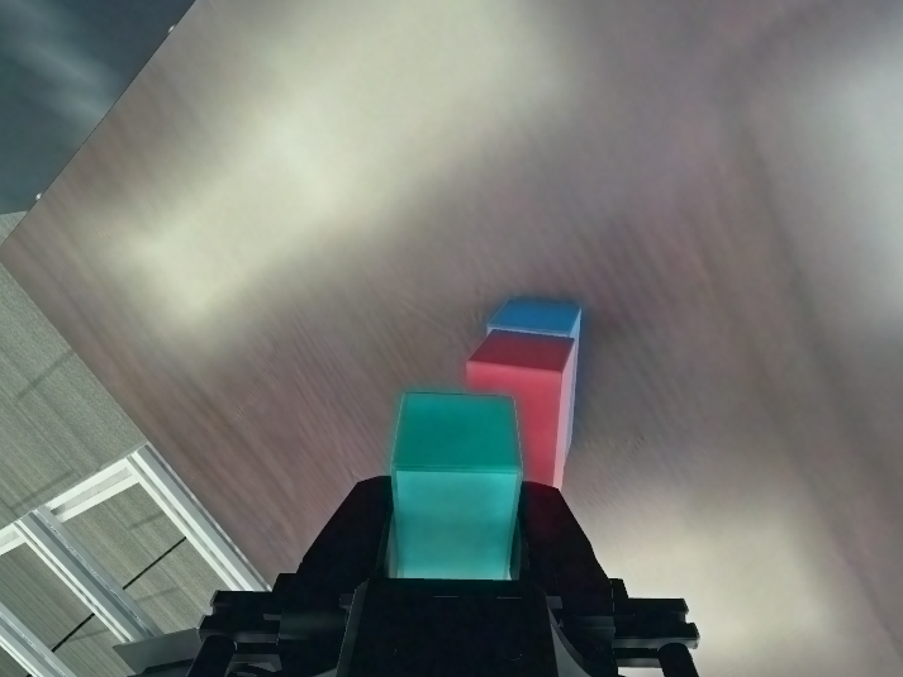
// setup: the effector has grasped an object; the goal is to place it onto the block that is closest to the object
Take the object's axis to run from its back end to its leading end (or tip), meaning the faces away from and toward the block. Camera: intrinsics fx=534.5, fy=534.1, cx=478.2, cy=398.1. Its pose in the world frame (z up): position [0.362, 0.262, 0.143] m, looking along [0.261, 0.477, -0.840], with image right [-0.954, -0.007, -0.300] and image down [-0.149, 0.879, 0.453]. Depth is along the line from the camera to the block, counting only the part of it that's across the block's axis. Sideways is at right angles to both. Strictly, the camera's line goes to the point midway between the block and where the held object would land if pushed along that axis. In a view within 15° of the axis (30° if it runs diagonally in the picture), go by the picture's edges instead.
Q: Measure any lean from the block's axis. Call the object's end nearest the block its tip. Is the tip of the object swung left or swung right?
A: It's swung left.
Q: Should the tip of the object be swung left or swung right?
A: It should be swung right.
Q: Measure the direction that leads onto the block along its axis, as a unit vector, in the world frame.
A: [0.00, 0.00, -1.00]
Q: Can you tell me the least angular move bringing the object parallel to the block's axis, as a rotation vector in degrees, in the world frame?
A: [11, 18, 0]
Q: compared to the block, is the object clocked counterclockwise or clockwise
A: clockwise
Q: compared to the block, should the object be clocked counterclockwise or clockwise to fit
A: counterclockwise
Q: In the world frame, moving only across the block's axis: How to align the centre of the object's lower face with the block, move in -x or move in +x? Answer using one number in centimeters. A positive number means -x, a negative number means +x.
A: 1.2
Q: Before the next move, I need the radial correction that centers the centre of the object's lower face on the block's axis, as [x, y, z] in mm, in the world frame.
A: [-12.5, 0.5, 0.0]
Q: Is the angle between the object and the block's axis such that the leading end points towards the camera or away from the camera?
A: towards
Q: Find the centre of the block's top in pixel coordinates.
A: (510, 452)
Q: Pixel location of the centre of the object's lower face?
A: (456, 470)
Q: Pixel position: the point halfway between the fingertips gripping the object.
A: (456, 500)
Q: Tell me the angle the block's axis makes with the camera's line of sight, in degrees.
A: 36°
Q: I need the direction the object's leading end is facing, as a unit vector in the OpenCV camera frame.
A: [-0.01, -0.63, 0.78]
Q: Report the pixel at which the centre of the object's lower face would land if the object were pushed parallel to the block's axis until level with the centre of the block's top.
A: (472, 444)
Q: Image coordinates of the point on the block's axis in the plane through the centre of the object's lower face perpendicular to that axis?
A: (497, 479)
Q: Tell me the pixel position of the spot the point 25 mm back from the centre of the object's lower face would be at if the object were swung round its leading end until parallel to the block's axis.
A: (424, 525)
